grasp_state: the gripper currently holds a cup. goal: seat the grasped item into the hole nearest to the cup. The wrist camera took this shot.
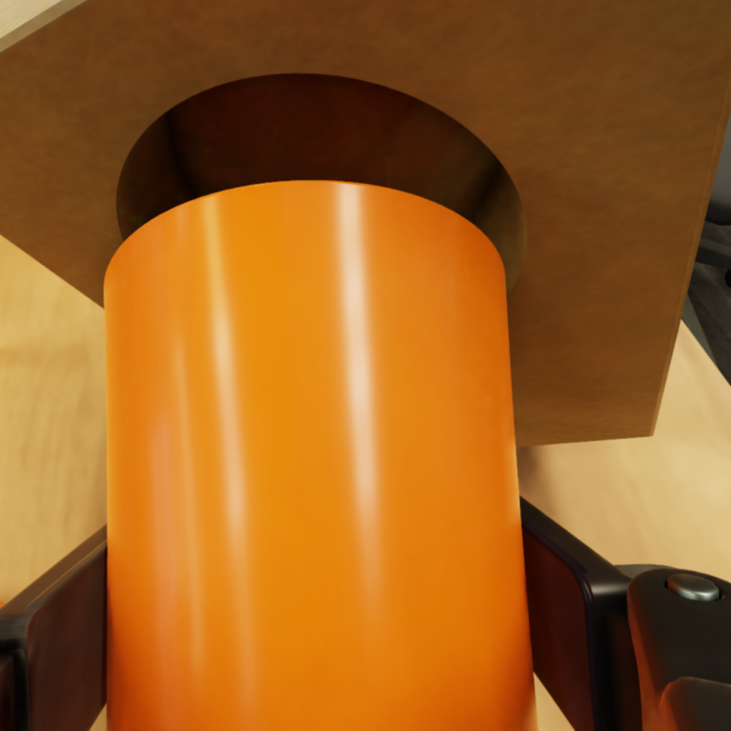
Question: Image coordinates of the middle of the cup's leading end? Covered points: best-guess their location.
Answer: (311, 315)
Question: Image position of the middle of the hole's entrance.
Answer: (321, 269)
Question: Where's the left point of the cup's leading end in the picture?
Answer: (114, 315)
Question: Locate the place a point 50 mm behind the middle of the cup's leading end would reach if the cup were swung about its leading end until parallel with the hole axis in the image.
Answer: (278, 577)
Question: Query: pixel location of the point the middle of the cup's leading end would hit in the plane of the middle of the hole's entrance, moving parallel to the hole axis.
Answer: (315, 287)
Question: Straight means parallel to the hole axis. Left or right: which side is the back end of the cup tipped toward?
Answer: Right
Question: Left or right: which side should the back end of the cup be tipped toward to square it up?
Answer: Left
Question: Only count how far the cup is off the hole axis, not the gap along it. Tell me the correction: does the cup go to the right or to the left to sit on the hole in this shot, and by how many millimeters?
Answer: To the right, 0.9 millimeters
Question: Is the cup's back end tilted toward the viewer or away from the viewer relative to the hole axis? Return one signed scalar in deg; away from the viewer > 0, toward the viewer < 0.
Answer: +6
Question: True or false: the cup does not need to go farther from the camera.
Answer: True
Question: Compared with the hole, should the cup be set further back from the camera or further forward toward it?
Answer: Further forward
